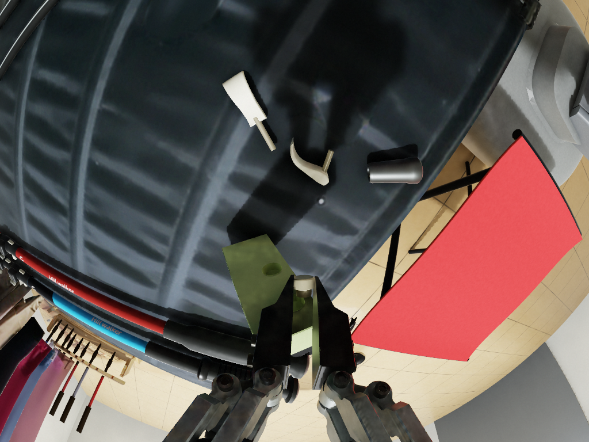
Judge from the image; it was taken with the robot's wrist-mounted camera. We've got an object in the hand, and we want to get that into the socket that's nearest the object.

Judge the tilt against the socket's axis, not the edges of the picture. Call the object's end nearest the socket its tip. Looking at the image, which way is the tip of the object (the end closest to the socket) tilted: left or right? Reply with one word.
left
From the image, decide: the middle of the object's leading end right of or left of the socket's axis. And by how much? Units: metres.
0.0065 m right
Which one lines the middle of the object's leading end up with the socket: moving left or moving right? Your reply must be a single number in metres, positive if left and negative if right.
0.0065
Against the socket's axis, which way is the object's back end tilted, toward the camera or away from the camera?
away
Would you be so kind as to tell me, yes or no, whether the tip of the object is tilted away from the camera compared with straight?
No
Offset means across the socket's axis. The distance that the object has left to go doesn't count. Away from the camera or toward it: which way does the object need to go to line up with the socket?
away
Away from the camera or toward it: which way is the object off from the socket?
toward
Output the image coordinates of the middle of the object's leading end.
(303, 295)
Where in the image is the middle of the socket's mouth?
(292, 302)
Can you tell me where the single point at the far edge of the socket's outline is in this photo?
(291, 294)
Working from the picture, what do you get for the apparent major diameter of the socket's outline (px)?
24
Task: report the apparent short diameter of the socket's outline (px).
18
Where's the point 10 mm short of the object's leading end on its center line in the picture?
(303, 277)
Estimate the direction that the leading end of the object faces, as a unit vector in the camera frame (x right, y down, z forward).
[0.04, 1.00, 0.00]
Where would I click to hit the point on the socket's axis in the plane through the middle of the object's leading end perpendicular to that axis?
(291, 295)
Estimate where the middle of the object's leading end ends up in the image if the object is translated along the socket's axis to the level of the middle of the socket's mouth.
(304, 302)
